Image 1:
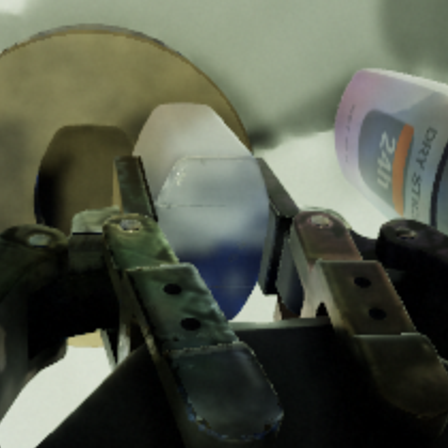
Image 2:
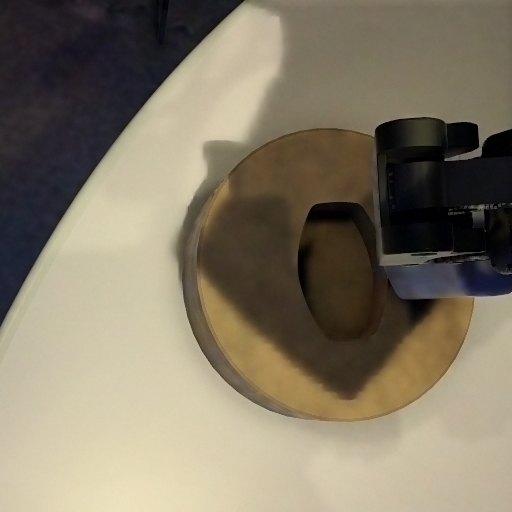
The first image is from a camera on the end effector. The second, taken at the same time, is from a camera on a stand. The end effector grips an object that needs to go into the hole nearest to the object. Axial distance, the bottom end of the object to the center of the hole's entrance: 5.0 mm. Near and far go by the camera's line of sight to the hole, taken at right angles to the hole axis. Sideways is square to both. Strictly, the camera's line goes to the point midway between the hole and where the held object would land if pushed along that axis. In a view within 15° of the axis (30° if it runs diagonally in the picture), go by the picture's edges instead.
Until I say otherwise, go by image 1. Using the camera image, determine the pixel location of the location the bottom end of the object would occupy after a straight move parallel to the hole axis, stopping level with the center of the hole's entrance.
x=176, y=172
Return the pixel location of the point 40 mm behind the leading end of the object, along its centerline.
x=207, y=245
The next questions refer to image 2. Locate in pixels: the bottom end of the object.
x=413, y=235
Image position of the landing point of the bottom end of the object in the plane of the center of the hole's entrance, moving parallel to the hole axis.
x=407, y=238
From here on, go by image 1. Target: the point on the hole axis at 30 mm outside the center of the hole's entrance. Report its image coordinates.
x=87, y=242
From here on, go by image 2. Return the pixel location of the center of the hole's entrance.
x=343, y=269
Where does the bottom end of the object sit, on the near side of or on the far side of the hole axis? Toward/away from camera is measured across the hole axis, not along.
Far side
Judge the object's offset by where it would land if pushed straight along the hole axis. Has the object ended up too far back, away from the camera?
Yes
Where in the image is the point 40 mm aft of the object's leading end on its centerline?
x=481, y=222
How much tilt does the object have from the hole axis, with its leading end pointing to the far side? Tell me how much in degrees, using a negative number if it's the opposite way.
-1
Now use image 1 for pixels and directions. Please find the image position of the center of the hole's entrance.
x=88, y=203
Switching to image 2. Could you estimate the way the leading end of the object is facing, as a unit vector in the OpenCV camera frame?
[-0.33, 0.08, 0.94]
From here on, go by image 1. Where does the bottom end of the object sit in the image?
x=178, y=177
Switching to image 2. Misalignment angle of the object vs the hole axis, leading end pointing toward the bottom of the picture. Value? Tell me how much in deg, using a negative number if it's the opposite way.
-7
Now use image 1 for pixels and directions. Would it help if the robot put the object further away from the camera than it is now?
Yes
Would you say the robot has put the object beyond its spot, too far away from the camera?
No
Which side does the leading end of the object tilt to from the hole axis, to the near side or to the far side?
Near side
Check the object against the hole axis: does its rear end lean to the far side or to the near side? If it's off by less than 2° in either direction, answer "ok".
Far side
